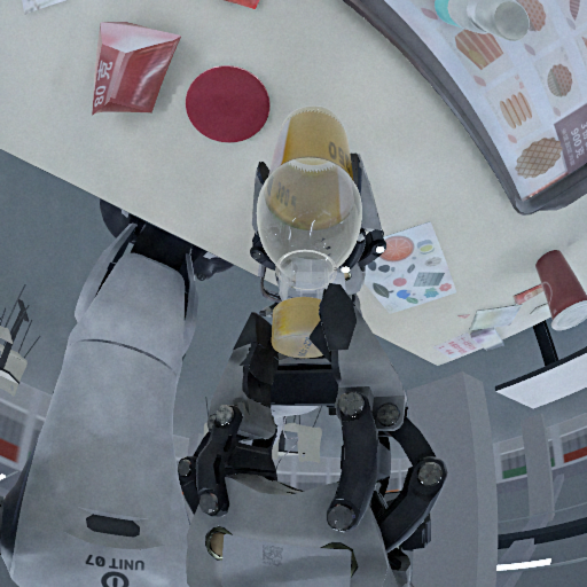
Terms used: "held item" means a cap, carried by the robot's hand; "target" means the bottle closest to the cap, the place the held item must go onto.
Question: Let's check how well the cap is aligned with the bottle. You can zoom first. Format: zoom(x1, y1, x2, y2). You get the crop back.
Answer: zoom(240, 260, 360, 380)
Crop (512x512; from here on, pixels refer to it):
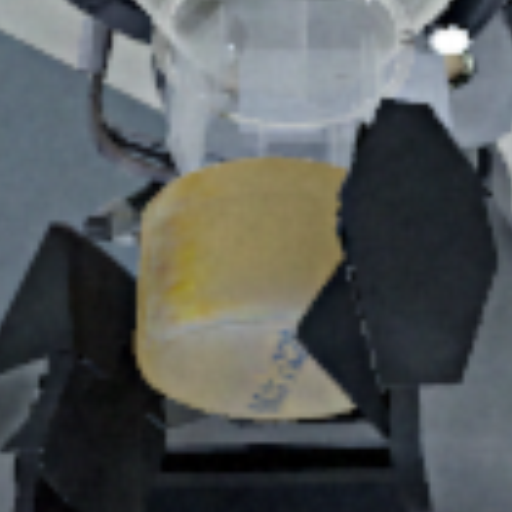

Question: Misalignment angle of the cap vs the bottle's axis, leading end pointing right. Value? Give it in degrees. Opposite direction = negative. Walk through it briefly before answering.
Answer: Leading end at (275, 227)
10 mm back along its center line: (274, 311)
If it were straight, that would be at (272, 310)
The difference has a component of 2.4 px right
At about 9.55 px/mm, that's 2.4 / 9.55 = 0.3 mm
Its tail end leans asin(0.3 / 10) = 2° that way, so its leading end points left
Answer: -2

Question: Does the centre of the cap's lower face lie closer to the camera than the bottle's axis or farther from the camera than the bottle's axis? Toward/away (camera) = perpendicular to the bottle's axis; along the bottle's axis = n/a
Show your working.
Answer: Leading end at (275, 227), bottle at (277, 164)
Gap along the axis ≈ 5.4 mm
Pushed straight on, it lands at (277, 185)
Its miss has a component of 21.5 px farther from the camera
Scale that way ≈ 5.02 px/mm
Offset = 21.5 / 5.02 = 4.3 mm
Answer: farther
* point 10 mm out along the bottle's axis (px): (273, 245)
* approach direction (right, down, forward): [0.06, -0.82, 0.56]
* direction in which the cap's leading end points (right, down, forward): [0.03, -0.83, 0.55]
